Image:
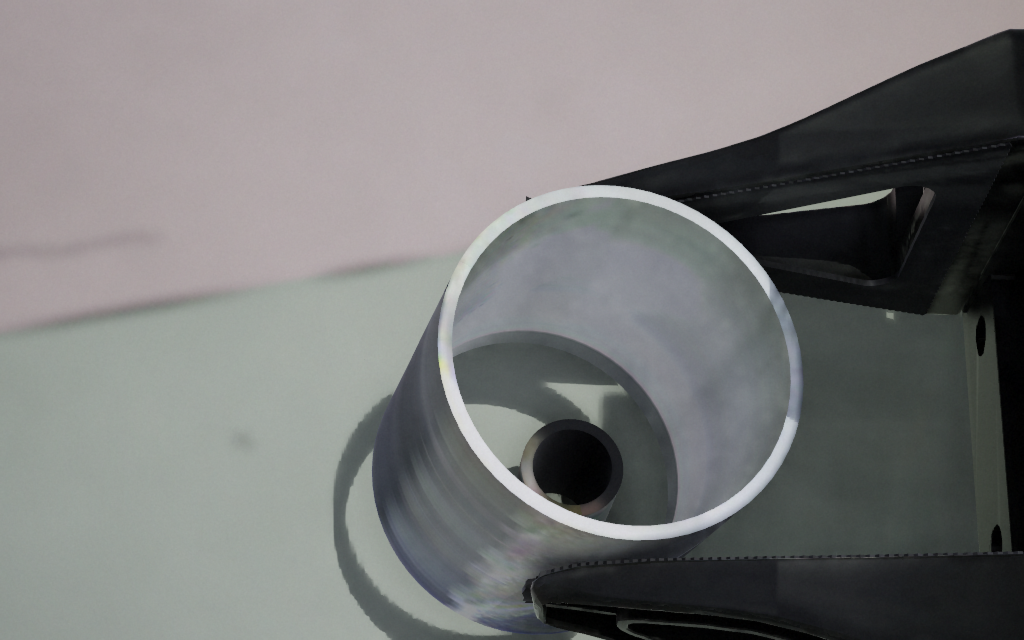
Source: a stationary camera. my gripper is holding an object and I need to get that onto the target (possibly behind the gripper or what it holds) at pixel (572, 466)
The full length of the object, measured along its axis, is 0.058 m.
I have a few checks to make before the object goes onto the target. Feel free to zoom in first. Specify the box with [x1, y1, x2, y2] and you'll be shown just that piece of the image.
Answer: [290, 150, 780, 640]
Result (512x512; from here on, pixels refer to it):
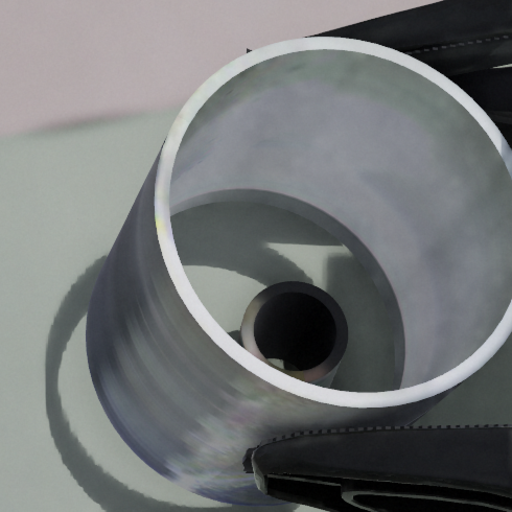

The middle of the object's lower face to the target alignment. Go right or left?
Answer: right

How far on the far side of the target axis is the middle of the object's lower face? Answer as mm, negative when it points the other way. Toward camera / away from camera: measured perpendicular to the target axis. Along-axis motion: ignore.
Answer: -6.7

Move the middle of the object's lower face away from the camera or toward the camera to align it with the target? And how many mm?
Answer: away, 6.7 mm

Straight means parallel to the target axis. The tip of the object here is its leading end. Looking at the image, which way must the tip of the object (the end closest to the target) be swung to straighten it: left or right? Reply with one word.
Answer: right

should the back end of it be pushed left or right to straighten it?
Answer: left

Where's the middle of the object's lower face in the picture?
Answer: (248, 343)

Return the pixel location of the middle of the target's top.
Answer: (294, 330)

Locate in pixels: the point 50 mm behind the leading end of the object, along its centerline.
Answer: (333, 235)

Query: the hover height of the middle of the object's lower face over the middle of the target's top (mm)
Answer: 5.6 mm

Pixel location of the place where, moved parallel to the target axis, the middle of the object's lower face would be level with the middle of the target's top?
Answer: (245, 354)

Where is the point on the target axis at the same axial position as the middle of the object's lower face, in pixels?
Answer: (298, 319)
